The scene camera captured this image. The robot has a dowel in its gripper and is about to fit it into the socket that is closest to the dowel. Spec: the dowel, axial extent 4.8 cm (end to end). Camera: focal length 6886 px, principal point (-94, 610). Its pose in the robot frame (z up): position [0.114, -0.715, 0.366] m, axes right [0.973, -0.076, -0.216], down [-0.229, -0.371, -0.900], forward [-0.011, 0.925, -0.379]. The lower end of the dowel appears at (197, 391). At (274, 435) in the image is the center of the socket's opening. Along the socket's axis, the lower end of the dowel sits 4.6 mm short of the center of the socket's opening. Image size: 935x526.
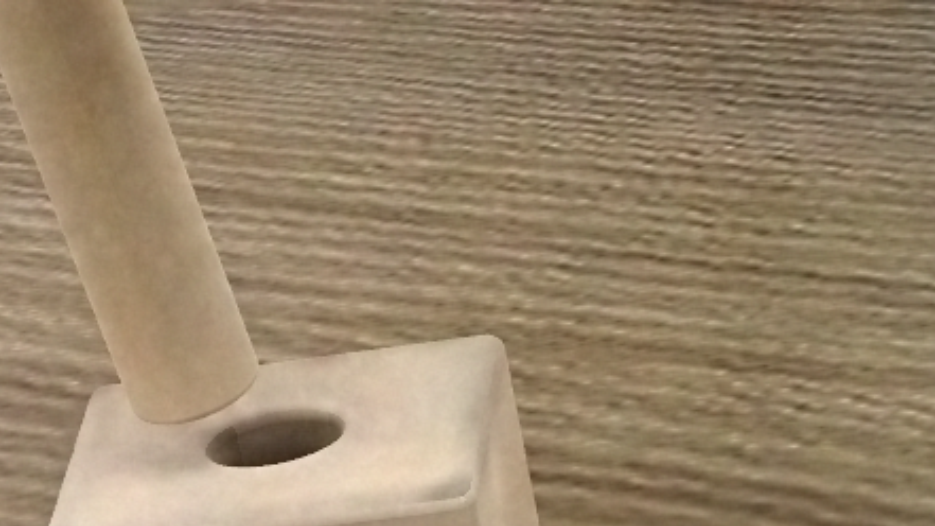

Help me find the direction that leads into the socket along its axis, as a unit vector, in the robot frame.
[0.00, 0.00, -1.00]
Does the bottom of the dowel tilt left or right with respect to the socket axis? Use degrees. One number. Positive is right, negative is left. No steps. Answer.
8
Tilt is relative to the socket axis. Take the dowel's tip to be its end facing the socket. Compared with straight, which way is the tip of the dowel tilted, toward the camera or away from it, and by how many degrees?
Away from the camera, 6°
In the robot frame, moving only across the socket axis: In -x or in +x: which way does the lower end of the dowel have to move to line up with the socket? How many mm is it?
4.6 mm +x
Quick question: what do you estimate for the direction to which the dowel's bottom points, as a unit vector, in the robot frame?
[0.14, 0.10, -0.99]
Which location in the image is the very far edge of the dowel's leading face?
(189, 361)
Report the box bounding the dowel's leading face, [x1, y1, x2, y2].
[133, 354, 261, 428]
